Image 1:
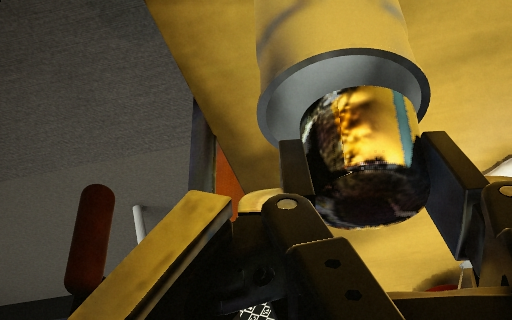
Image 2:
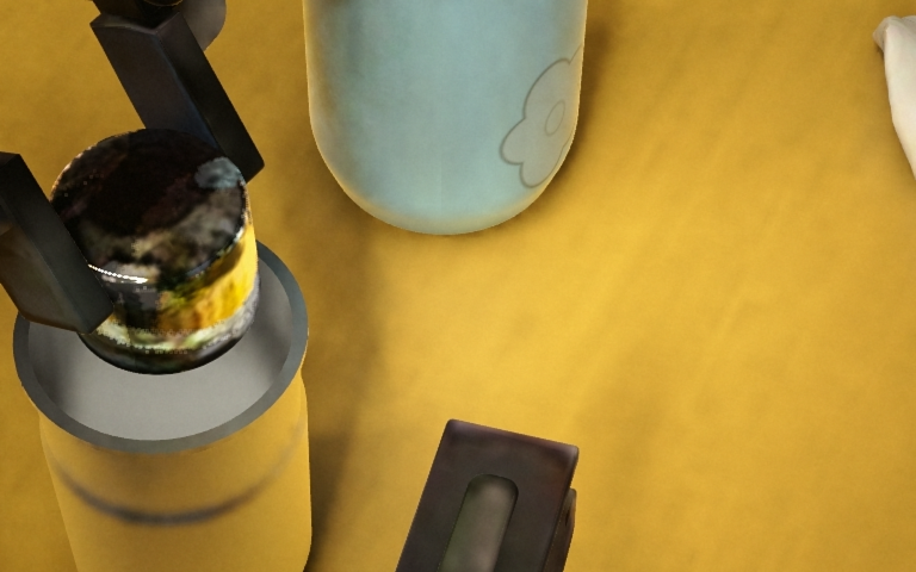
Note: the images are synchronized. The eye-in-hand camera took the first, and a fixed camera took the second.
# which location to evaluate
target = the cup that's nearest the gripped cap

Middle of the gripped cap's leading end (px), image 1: (356, 123)
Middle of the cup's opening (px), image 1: (342, 109)
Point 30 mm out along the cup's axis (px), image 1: (356, 184)
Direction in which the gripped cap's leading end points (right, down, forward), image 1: [0.00, -0.81, 0.58]
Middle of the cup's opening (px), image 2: (161, 333)
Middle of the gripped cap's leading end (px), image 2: (165, 296)
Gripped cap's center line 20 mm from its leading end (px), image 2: (151, 235)
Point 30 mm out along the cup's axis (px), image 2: (145, 237)
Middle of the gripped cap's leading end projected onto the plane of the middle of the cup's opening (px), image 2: (169, 318)
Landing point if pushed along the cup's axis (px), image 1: (353, 106)
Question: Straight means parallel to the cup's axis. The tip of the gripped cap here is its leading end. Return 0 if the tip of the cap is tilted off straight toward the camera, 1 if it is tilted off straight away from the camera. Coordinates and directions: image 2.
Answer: 1
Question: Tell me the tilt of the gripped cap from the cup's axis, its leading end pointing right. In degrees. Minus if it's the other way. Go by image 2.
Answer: 2
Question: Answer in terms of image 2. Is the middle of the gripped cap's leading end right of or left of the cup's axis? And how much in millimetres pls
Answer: 2.0 mm right
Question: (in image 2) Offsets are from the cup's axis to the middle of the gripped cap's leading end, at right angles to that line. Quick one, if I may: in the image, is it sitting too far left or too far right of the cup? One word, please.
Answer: right
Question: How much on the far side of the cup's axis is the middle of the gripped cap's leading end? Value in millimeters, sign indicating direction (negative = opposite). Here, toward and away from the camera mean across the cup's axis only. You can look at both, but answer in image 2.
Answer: 3.3
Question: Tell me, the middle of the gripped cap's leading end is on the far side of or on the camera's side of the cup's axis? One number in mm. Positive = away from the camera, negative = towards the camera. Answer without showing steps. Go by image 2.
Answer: 3.3
